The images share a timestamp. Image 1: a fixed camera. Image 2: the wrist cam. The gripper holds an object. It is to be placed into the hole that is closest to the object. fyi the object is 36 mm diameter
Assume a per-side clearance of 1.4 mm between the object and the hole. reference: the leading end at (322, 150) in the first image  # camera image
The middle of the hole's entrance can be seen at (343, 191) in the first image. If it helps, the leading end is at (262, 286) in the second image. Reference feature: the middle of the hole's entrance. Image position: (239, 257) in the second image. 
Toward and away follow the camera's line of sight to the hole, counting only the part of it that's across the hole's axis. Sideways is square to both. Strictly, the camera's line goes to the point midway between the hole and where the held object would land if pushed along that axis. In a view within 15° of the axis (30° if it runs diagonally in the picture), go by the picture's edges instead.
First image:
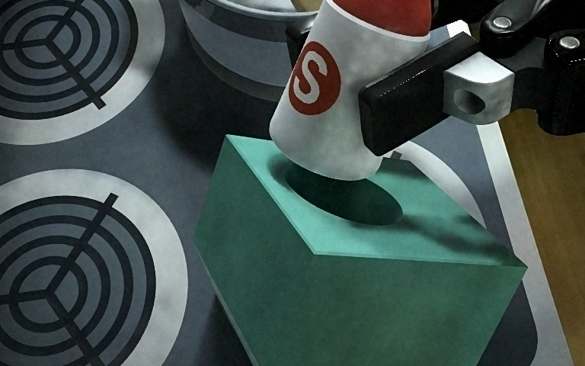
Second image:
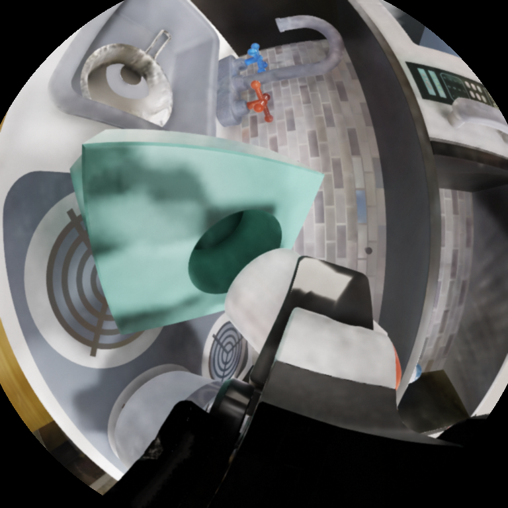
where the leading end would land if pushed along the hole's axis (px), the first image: (312, 177)
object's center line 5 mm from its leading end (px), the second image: (270, 294)
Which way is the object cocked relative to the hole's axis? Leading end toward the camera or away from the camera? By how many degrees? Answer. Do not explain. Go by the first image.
away, 6°
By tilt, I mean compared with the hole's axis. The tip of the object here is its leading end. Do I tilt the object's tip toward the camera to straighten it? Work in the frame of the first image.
Yes.
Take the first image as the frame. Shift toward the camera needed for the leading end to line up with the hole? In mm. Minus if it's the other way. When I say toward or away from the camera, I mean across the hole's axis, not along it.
2
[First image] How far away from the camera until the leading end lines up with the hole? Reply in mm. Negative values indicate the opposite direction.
-2
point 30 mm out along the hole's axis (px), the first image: (378, 103)
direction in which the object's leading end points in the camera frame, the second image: [-0.58, -0.52, 0.63]
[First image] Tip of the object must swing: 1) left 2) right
2
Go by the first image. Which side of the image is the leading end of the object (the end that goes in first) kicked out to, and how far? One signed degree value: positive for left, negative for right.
2°
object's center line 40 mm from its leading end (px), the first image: (371, 31)
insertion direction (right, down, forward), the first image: [-0.32, 0.87, 0.38]
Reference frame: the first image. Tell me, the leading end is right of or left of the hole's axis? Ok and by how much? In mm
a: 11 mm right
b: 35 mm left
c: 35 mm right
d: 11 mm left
d
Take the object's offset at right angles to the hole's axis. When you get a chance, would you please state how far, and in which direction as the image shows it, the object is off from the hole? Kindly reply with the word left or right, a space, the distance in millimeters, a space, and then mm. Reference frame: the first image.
left 11 mm
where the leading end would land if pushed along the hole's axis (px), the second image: (250, 270)
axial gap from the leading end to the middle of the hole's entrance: 9 mm
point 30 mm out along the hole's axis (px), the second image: (289, 321)
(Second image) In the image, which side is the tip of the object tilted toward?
Left
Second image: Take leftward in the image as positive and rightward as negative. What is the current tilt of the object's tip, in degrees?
6°
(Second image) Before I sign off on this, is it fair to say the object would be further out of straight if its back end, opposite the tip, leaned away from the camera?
No
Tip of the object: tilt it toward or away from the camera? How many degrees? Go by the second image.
Toward, 3°
